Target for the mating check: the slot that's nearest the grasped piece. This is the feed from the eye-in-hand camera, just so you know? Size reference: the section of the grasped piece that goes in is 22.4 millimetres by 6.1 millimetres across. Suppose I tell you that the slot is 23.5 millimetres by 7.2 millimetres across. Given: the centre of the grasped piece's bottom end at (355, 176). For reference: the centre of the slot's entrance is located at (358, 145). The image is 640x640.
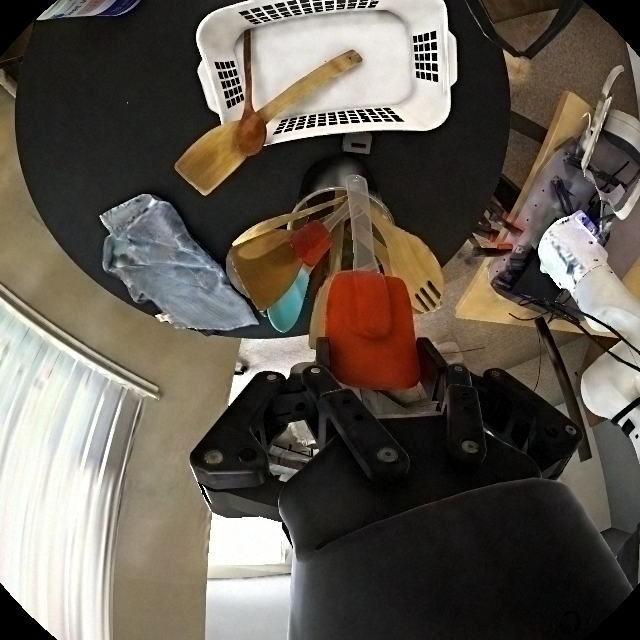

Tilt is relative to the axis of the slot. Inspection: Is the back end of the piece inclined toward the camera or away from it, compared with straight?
The back end is inclined 3° away from the camera.

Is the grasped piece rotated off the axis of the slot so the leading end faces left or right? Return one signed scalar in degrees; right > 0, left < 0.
2

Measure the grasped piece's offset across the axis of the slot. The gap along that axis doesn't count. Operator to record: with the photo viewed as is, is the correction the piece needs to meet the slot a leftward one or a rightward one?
Rightward

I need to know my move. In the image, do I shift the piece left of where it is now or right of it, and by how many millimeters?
Right of it, 16 mm

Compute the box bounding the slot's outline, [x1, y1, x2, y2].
[351, 142, 366, 148]

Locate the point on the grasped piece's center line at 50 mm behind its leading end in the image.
(358, 196)

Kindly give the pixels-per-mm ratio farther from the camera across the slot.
0.6

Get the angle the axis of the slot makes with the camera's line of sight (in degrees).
16°

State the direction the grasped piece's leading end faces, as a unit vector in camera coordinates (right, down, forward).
[0.04, -0.80, 0.59]

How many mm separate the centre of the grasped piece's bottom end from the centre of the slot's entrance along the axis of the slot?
Can't tell exactly from this far: roughly 96 to 144 mm. A closer look would settle it.

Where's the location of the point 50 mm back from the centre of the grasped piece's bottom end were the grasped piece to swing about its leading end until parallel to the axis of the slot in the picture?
(359, 193)
